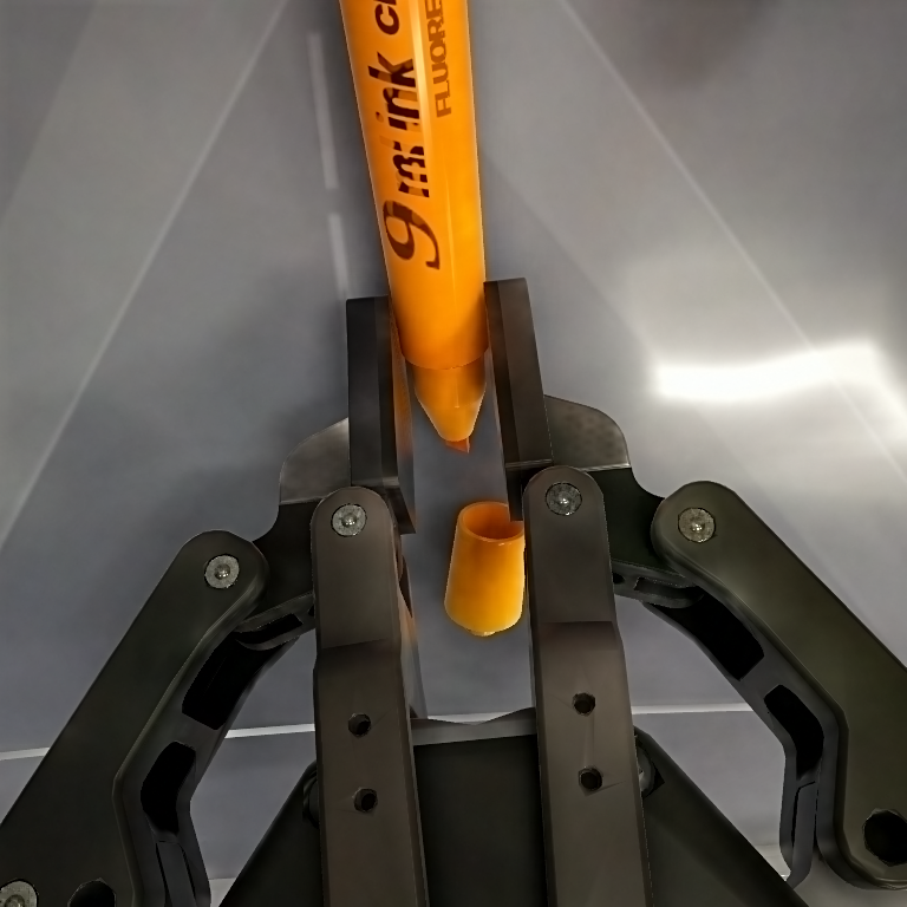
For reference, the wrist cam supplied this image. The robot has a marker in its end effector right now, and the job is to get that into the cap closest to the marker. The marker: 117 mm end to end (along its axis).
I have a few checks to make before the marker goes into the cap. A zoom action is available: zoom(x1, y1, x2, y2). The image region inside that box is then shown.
zoom(310, 340, 630, 660)
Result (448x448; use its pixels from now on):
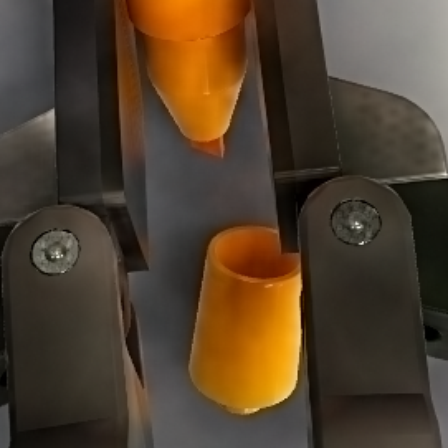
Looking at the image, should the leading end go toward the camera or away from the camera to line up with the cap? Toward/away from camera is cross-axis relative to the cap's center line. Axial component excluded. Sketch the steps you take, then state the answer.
Leading end at [211, 153], cap at [257, 253]
Gap along the axis ≈ 19.5 mm
Pushed straight in, it lands at [201, 261]
Its miss has a component of 14.2 px toward the camera
Scale that way ≈ 3.65 px/mm
Offset = 14.2 / 3.65 = 3.9 mm
=> away
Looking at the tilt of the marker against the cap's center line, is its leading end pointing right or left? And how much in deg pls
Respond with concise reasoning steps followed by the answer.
Leading end at [211, 153]
20 mm back along its center line: [198, 42]
If it were straight, that would be at [223, 29]
The difference has a component of 22.6 px left
At about 7.24 px/mm, that's 22.6 / 7.24 = 3.1 mm
Its tail end leans asin(3.1 / 20) = 9° that way, so its leading end points right
=> right, 9 deg
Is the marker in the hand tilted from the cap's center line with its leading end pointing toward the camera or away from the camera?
away
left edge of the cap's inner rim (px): [214, 248]
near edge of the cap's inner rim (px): [255, 278]
